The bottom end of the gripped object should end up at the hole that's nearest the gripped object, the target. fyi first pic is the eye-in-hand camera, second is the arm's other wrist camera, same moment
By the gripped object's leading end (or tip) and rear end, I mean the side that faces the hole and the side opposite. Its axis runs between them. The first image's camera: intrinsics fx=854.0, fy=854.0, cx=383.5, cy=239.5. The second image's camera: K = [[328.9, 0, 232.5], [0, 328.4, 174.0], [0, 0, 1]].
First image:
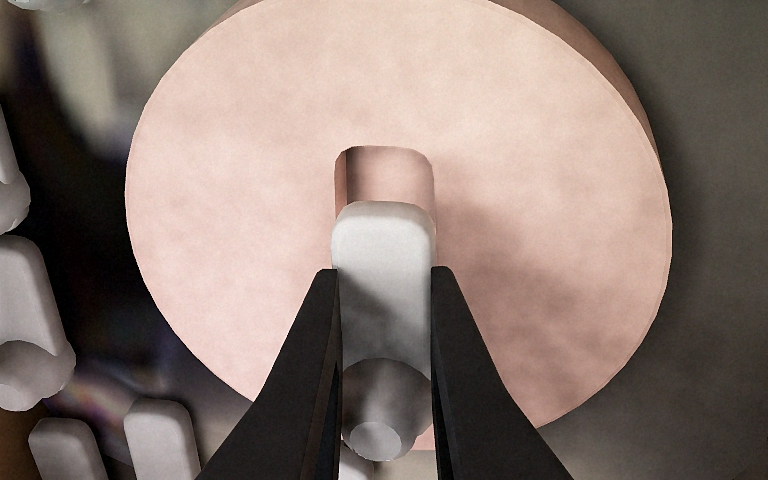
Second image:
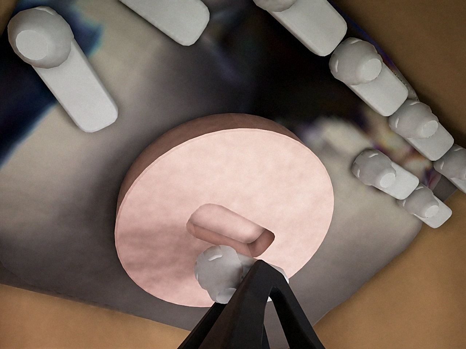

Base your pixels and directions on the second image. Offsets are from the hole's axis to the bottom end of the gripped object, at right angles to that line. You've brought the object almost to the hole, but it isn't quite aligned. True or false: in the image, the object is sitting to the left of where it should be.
True
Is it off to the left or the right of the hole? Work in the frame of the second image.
left
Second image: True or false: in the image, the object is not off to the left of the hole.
False
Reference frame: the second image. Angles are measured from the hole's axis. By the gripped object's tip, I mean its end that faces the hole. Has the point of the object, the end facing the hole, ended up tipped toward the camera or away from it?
Toward the camera
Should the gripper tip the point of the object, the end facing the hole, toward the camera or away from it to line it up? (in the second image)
Away from it
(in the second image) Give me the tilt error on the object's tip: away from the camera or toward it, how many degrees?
Toward the camera, 1.6°
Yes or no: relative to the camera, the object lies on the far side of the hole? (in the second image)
Yes
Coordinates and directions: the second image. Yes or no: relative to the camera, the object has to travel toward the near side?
Yes
